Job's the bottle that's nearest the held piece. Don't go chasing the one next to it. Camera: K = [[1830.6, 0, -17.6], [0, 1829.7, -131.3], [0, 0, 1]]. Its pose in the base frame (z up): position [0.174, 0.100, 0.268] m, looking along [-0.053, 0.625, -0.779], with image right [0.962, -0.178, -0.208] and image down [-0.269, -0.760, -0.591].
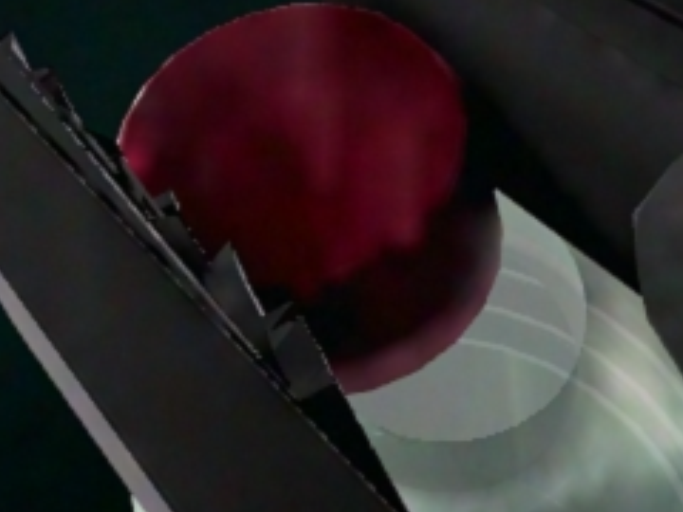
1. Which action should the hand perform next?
Swing the held piece's back end 8° right and 10° toward the camera, pivoting on its bottom. Move the held piece 7.6 mm right. Then push it straight on.
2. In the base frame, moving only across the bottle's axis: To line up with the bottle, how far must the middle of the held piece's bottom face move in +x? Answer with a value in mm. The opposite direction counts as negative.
7.4
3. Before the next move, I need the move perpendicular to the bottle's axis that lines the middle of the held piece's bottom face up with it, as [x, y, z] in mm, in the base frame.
[7.4, -1.8, 0.0]
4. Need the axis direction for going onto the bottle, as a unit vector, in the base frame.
[0.00, 0.00, -1.00]
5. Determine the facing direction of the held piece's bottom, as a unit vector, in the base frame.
[0.09, -0.19, -0.98]
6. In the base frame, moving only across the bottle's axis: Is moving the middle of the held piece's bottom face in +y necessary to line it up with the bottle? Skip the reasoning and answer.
no
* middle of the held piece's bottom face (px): [328, 249]
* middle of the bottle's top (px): [435, 300]
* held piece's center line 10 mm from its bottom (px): [298, 169]
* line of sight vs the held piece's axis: 36°
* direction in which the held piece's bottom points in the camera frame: [0.33, 0.70, 0.64]
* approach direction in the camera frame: [0.21, 0.59, 0.78]
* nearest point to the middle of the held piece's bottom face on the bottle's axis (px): [433, 245]
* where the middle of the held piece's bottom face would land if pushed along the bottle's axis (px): [335, 303]
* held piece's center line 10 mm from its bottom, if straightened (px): [319, 187]
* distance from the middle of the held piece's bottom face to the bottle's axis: 7.6 mm
